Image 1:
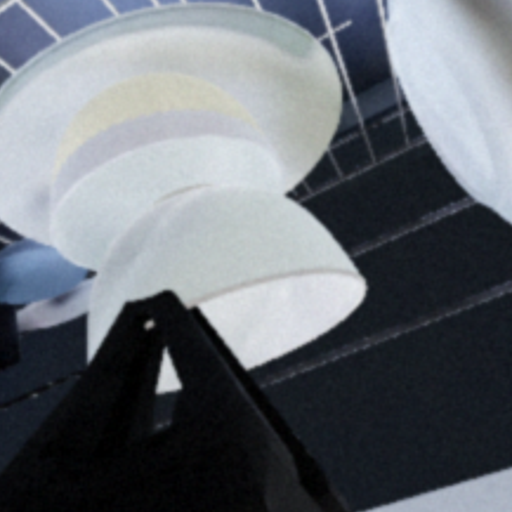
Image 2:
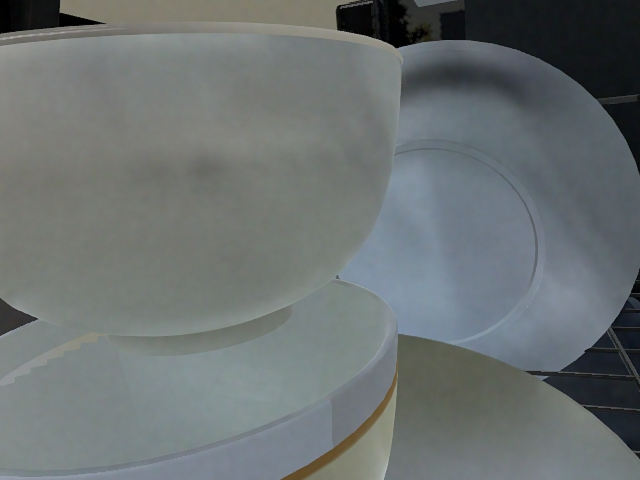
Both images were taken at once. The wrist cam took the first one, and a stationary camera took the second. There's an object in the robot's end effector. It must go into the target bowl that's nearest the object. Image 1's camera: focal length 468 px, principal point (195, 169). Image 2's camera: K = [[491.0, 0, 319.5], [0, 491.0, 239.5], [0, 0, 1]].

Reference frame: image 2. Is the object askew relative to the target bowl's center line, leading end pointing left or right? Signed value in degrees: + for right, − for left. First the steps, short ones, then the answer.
Leading end at (203, 318)
50 mm back along its center line: (178, 132)
If it were straight, that would be at (174, 132)
The difference has a component of 4.6 px right
At about 4.07 px/mm, that's 4.6 / 4.07 = 1.1 mm
Its rear end leans asin(1.1 / 50) = 1° that way, so its leading end points left
Answer: -1
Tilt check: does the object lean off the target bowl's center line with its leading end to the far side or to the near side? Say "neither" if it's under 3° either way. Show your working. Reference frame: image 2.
If it were straight, the object would be seen about 71° from end-on
It's seen about 72° from end-on
Its rear end leans 72 - 71 = 1° to the far side, so its leading end points to the near side
Answer: neither
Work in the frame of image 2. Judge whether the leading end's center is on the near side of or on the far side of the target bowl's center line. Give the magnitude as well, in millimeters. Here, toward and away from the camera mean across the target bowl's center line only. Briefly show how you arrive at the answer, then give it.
Image 2: leading end at (203, 318), target bowl at (180, 335)
Image 1: leading end at (189, 215), target bowl at (173, 214)
Let g be the gap along the axis, d the offset away from image 2's camera, and s the offset to the right in image 2
s ≈ 6.6 mm
In image 2 it looks 3.1 mm out along the axis: 0.94 g + 0.35 d - 0.01 s = 3.1
In image 1 it looks 2.3 mm out along the axis: 0.87 g - 0.42 d + 0.26 s = 2.3
Solving: g = 2.2 mm, d = 3.2 mm
Answer: far side, 3.2 mm
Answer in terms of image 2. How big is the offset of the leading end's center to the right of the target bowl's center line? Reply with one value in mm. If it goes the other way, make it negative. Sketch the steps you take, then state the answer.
Leading end at (203, 318), target bowl at (180, 335)
Gap along the axis ≈ 2.2 mm
Pushed straight in, it lands at (205, 326)
Its miss has a component of 25.4 px right
Scale that way ≈ 3.85 px/mm
Offset = 25.4 / 3.85 = 6.6 mm
Answer: 6.6
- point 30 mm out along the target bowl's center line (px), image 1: (189, 271)
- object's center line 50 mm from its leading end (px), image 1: (223, 313)
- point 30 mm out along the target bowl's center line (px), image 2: (161, 224)
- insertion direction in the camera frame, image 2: [0.10, 0.97, 0.21]
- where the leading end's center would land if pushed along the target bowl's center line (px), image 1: (188, 211)
